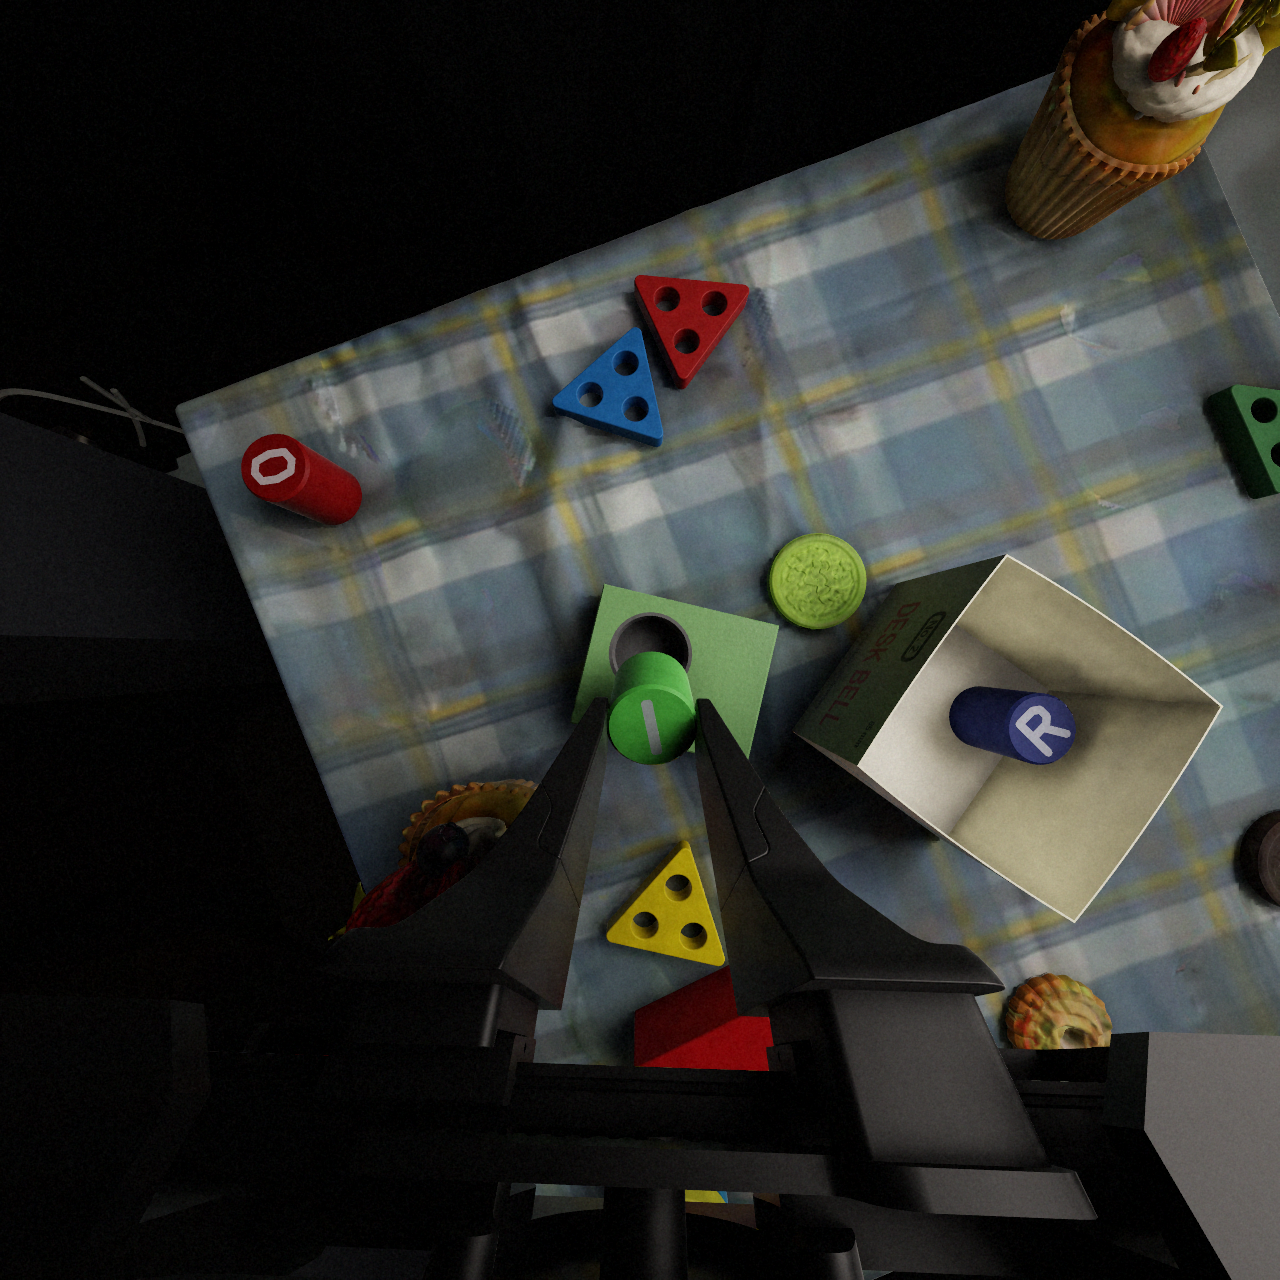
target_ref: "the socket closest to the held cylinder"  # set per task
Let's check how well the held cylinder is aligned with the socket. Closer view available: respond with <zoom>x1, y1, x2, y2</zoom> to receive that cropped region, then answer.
<zoom>580, 610, 790, 820</zoom>
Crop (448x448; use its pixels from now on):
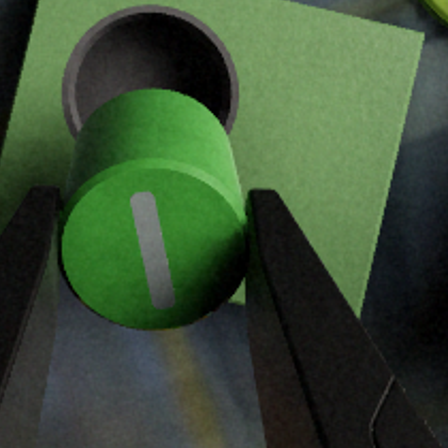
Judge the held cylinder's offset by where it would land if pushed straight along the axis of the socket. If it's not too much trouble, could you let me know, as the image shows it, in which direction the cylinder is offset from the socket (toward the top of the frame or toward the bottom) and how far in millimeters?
Toward the bottom of the frame, 11.9 mm
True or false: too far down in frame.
True
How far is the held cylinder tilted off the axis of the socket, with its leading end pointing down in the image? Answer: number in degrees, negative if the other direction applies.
-20
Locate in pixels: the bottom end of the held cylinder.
[152, 161]
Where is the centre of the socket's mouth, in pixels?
[150, 93]
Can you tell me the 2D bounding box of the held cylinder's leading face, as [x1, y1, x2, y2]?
[72, 86, 231, 231]
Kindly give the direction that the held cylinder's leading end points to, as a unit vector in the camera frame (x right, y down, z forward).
[0.02, -0.31, 0.95]
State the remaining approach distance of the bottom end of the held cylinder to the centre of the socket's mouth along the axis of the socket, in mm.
Can't tell exactly when looking along the axis: probably 7 to 24 mm. A look from the side would help.
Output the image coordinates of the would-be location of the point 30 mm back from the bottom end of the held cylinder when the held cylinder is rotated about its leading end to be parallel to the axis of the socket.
[157, 180]
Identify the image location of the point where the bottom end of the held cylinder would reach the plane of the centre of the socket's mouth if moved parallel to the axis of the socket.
[150, 154]
